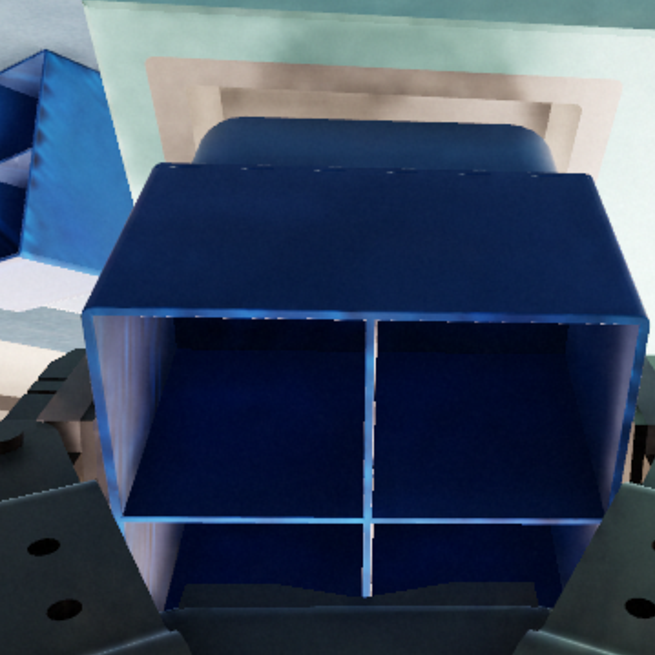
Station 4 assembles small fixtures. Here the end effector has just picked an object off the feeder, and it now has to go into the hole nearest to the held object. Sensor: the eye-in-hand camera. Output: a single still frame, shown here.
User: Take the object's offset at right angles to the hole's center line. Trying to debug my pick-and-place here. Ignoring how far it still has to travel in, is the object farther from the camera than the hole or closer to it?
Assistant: Closer
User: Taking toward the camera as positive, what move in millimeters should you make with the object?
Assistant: -3.2 mm
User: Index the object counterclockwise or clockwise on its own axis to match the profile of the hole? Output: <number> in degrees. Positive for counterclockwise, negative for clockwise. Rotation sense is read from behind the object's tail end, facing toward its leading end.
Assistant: -1
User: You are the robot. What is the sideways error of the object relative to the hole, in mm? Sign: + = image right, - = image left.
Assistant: -0.8 mm
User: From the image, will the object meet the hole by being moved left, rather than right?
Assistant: No
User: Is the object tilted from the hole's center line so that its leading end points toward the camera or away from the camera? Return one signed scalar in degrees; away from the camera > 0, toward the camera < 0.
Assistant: 21
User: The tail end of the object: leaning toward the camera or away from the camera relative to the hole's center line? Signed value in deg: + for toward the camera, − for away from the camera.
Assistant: 21
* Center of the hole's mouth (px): [381, 223]
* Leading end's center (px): [375, 275]
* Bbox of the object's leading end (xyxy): [192, 114, 559, 409]
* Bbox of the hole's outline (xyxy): [184, 85, 583, 326]
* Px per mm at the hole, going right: 5.2
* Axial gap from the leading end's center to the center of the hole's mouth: 14.9 mm
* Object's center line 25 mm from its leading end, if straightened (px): [369, 397]
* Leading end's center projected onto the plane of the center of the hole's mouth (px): [378, 212]
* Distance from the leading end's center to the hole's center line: 3.3 mm
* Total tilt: 21 degrees
